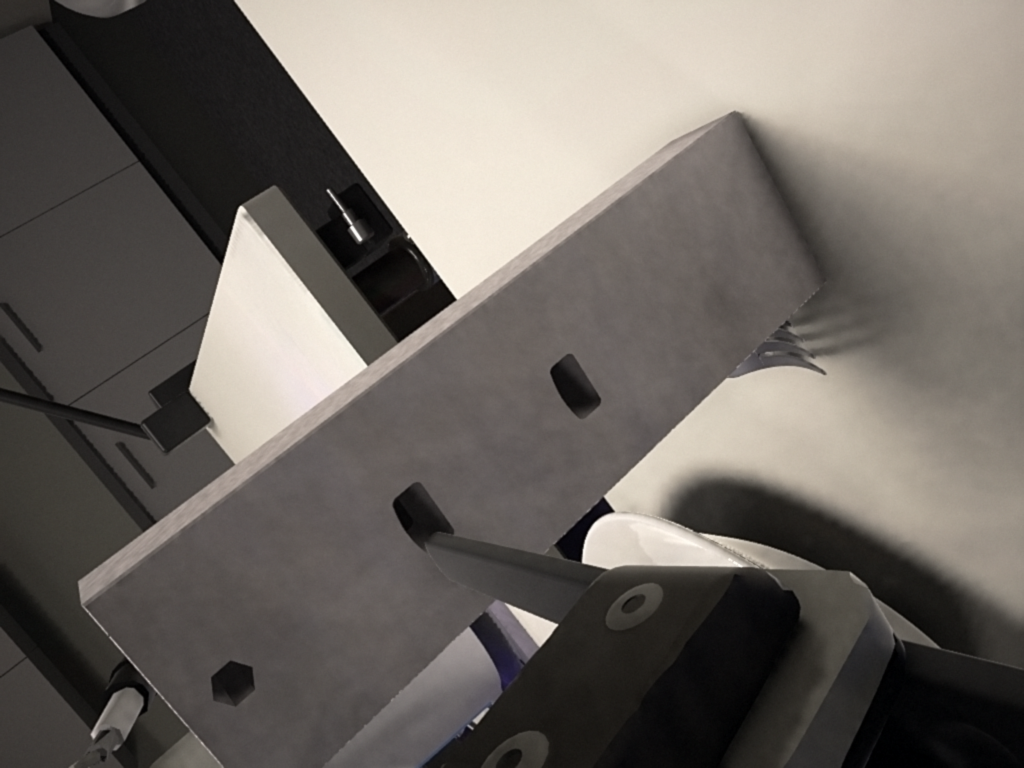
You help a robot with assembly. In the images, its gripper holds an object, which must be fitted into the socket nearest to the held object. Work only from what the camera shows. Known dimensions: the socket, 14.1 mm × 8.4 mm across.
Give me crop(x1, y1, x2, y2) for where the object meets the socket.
crop(210, 390, 570, 750)
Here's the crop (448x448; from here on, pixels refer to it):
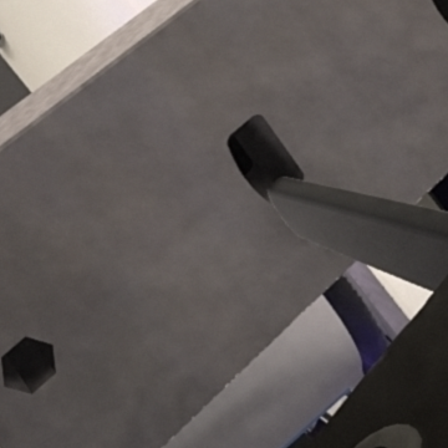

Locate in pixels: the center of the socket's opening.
[264, 161]

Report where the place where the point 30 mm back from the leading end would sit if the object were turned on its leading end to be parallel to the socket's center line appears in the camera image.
[391, 238]

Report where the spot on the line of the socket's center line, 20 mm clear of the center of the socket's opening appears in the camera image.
[316, 173]

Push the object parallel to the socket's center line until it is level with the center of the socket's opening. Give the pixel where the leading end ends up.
[226, 187]

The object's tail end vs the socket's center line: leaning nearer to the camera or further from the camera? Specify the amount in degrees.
Nearer, 1°

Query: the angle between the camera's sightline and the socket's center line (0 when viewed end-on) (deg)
23°

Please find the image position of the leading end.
[286, 206]

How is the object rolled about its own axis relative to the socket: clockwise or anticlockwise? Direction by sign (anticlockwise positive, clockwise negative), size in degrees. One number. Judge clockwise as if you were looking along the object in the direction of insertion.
-1

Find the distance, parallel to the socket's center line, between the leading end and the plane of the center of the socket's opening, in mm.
24.3 mm

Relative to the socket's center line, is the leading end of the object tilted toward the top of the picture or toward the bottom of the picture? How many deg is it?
0°

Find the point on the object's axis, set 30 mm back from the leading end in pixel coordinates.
[386, 239]

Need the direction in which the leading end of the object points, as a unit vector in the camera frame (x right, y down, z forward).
[-0.45, 0.05, 0.89]

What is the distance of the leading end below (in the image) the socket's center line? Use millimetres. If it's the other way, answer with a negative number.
5.4

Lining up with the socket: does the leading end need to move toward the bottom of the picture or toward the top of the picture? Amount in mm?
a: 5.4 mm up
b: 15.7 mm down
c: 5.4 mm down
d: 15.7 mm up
a

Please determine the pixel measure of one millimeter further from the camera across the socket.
5.8

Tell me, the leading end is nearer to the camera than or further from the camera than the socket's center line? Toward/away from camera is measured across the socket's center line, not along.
Nearer

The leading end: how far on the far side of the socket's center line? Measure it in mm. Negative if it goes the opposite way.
-5.0

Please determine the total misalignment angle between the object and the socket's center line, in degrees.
1°

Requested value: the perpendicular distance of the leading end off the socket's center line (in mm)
7.4 mm
